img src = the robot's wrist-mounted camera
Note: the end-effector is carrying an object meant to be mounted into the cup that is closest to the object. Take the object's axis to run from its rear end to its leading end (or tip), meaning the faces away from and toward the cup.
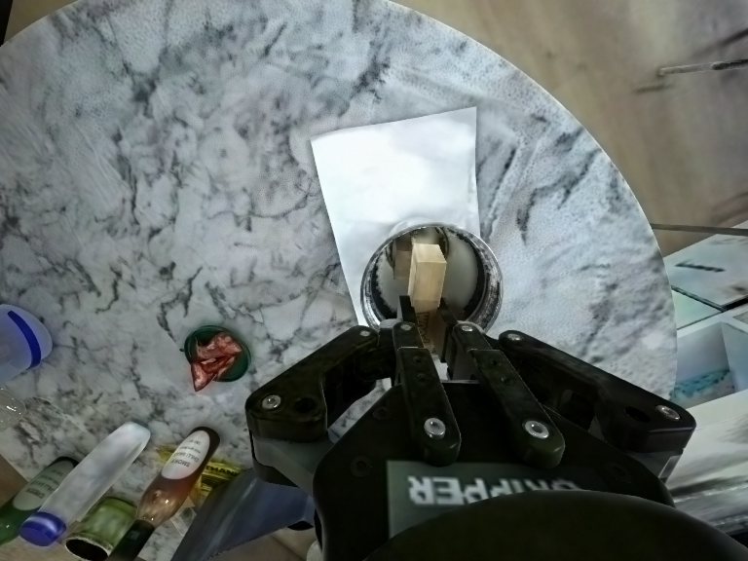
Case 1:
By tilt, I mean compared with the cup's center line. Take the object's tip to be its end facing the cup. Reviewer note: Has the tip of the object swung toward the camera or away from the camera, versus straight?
The tip has swung 6° toward the camera.
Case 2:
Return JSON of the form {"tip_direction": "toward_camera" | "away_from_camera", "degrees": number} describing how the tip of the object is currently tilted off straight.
{"tip_direction": "toward_camera", "degrees": 6}
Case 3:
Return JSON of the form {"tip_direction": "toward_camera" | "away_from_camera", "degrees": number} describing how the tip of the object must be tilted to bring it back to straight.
{"tip_direction": "away_from_camera", "degrees": 6}
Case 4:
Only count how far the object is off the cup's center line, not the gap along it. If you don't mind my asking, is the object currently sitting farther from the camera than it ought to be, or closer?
closer
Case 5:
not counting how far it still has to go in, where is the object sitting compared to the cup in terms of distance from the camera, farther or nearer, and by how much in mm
nearer, 5.5 mm
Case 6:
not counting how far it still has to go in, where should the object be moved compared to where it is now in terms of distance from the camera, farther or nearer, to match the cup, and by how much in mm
farther, 5.5 mm
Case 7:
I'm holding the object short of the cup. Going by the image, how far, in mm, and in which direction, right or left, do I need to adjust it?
7.8 mm, right
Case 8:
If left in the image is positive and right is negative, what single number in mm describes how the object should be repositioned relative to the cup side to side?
-7.8 mm
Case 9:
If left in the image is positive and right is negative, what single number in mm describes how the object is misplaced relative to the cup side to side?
+7.8 mm
